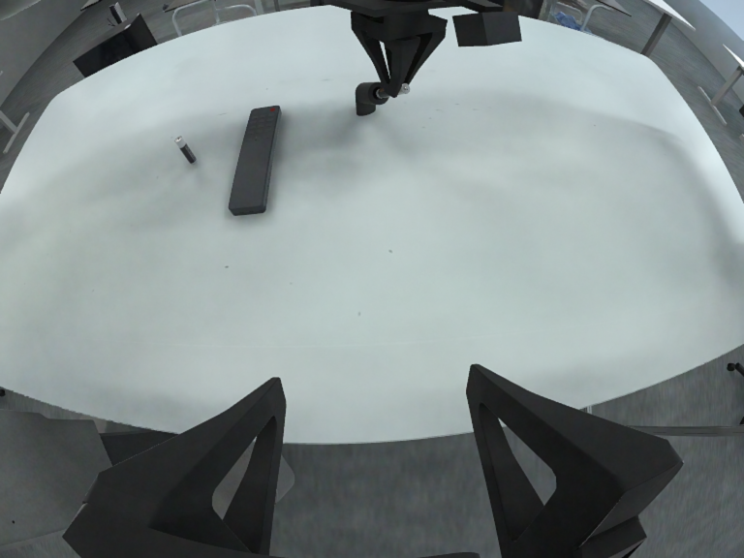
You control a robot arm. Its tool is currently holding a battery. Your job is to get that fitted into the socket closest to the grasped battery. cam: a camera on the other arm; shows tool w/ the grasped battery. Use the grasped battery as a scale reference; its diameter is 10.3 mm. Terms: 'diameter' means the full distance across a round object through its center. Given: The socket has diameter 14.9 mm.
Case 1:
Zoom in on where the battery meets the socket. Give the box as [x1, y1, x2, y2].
[310, 50, 410, 150]
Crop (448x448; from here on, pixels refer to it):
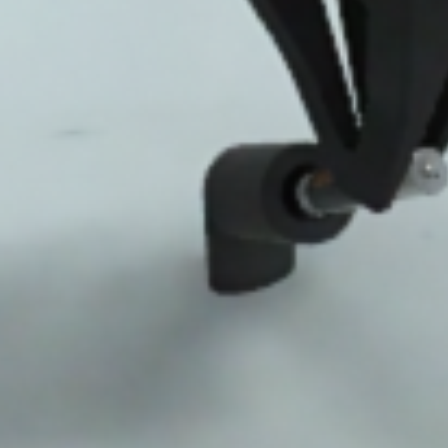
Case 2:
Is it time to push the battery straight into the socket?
Not yet. Tilt the battery's rear end 9° toward the bottom of the picture and 9° toward the viewer, pivoting on its leading end. Then slide it straight in.
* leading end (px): (314,194)
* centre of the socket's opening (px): (310,193)
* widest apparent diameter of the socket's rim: 61 px
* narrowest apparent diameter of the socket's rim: 58 px
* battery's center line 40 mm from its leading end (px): (420,173)
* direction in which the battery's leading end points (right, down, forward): [-0.53, -0.35, 0.77]
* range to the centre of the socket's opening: 35.3 cm
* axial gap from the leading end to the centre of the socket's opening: 2.7 mm
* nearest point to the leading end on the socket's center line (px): (315,193)
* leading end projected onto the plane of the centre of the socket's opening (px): (309,194)
